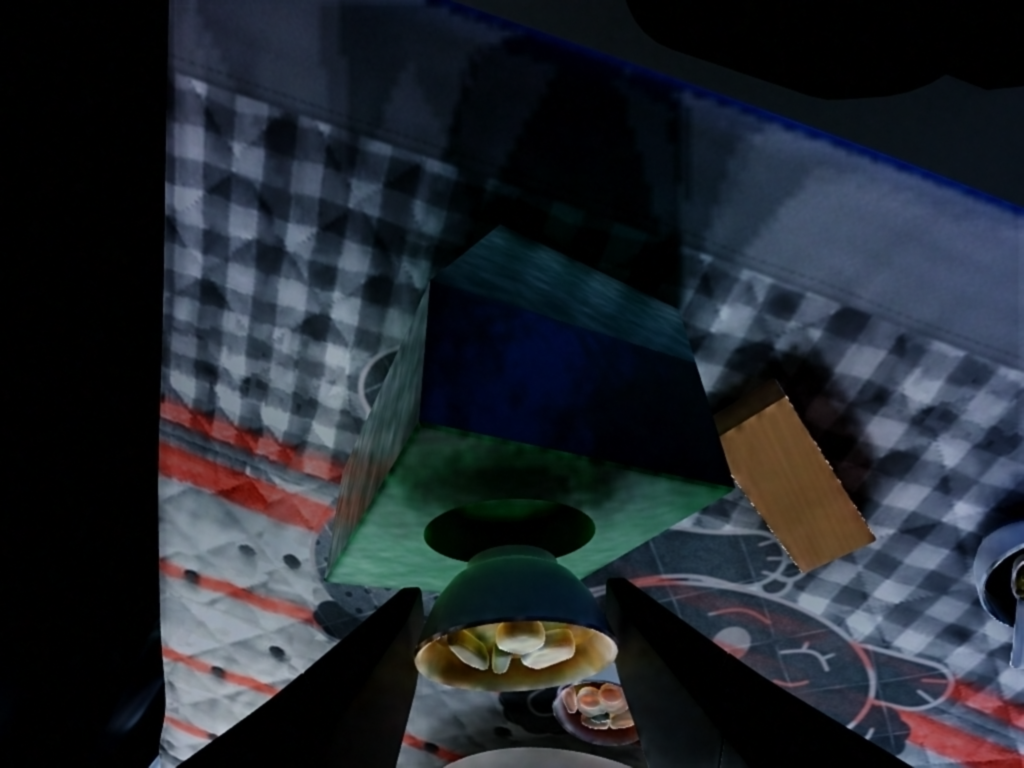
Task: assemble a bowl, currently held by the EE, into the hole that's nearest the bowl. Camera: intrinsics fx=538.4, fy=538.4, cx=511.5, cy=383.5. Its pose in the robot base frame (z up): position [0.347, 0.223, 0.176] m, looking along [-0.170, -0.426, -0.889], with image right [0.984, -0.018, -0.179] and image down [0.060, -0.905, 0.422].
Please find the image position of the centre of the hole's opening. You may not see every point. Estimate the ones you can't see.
(509, 536)

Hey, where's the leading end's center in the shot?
(512, 567)

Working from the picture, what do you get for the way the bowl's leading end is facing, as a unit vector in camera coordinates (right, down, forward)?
[-0.05, -0.71, 0.70]

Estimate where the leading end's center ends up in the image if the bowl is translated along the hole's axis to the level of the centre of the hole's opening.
(510, 536)

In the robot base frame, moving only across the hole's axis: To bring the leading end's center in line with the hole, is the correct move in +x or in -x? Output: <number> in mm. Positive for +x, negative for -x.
-0.2

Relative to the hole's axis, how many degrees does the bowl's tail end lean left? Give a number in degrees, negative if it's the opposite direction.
-1

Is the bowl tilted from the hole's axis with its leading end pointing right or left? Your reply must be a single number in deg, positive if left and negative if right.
1

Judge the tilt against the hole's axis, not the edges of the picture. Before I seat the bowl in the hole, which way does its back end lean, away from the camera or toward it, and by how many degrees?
Toward the camera, by 8 degrees.

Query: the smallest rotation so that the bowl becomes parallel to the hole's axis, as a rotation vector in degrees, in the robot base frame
[7, -1, -2]

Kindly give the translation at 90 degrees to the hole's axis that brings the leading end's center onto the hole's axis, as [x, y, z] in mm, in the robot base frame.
[-0.2, 0.4, 0.3]

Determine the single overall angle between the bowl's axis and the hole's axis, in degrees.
8°
